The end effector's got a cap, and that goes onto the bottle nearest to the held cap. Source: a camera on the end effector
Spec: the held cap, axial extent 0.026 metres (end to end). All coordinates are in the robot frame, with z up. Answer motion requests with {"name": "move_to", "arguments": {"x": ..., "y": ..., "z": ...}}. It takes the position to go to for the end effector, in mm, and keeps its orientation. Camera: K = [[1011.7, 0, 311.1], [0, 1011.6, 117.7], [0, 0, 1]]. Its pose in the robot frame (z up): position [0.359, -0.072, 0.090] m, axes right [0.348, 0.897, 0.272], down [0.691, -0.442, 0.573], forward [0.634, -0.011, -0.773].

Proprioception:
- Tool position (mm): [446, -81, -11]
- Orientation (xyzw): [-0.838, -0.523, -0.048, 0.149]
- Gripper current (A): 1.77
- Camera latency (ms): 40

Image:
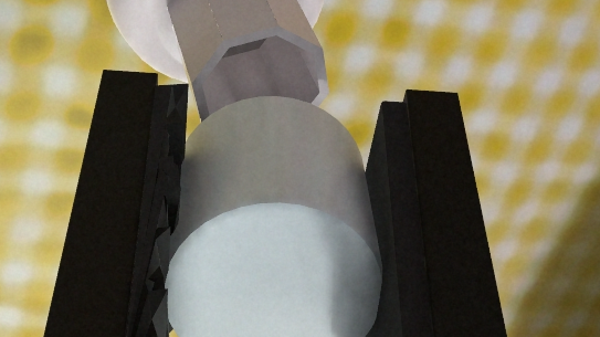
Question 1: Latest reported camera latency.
40 ms

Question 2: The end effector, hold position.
{"name": "move_to", "arguments": {"x": 446, "y": -81, "z": -11}}

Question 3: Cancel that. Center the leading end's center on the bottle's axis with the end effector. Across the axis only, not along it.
{"name": "move_to", "arguments": {"x": 441, "y": -77, "z": -11}}
